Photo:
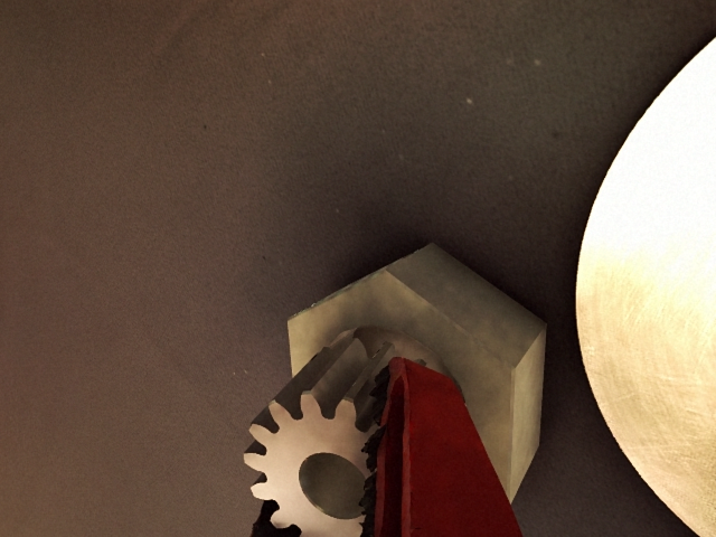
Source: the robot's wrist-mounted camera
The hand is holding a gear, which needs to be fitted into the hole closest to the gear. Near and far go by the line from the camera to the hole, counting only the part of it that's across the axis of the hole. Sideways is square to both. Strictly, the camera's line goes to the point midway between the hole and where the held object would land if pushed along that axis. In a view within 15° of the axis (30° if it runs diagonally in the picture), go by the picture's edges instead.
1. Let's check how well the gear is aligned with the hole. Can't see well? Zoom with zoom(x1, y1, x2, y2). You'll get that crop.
zoom(240, 247, 530, 537)
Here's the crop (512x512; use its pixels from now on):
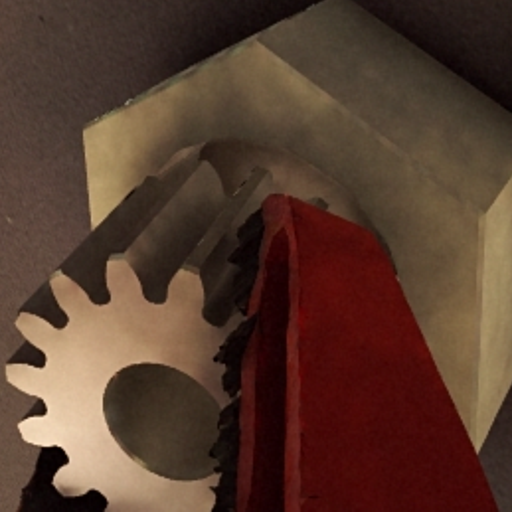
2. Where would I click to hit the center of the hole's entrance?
(260, 281)
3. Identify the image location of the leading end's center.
(238, 300)
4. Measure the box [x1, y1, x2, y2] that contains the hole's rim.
[136, 137, 405, 418]
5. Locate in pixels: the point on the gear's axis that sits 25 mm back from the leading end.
(166, 420)
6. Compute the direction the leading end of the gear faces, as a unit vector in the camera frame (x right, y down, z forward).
[0.36, -0.30, 0.88]
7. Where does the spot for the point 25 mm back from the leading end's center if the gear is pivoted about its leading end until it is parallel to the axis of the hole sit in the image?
(129, 408)
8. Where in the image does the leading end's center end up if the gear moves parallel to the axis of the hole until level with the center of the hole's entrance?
(258, 280)
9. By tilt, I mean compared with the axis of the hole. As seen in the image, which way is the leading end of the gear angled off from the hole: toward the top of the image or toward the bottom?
top
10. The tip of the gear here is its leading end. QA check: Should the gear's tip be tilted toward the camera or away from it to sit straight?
The tip should be tilted 7° toward the camera.
